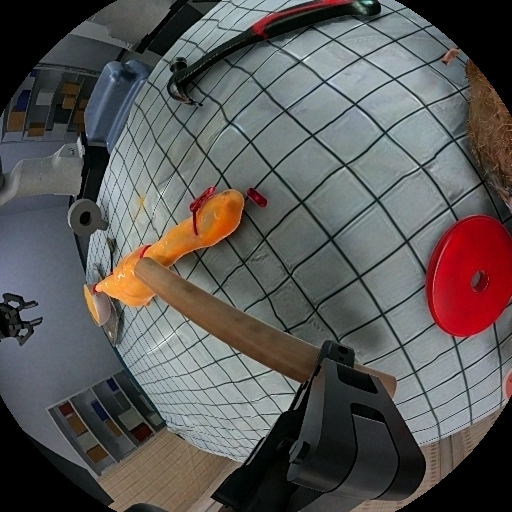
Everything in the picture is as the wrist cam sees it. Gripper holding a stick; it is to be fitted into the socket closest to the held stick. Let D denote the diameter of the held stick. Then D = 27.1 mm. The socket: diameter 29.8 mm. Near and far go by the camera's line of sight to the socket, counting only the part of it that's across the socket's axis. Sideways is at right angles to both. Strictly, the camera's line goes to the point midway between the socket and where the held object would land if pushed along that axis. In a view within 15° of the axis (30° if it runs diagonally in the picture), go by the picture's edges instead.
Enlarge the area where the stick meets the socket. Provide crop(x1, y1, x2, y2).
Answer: crop(60, 140, 250, 330)
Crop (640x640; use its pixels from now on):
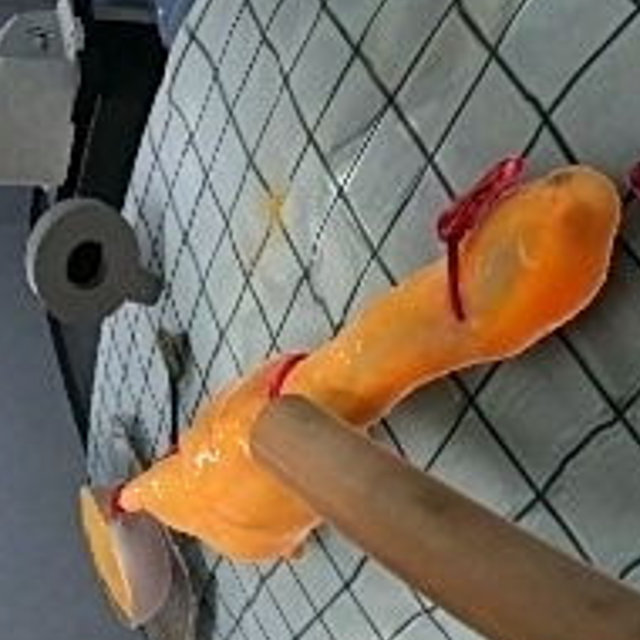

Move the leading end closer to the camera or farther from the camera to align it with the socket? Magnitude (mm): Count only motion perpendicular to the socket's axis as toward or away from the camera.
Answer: Unclear from this view: probably between 1 mm closer and 9 mm farther. A closer look or another angle would help.

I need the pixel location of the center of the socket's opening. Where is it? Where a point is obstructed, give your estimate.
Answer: (87, 265)

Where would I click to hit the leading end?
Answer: (283, 432)

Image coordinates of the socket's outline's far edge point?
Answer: (103, 280)

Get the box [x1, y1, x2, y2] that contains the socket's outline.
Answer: [65, 240, 109, 290]

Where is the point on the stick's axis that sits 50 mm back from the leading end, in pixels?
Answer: (382, 504)

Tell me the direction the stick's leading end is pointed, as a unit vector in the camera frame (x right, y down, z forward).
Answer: [-0.86, -0.34, 0.39]

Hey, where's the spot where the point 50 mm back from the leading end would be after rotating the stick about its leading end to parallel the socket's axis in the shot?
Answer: (381, 504)

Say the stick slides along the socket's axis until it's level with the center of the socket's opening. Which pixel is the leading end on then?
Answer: (85, 264)
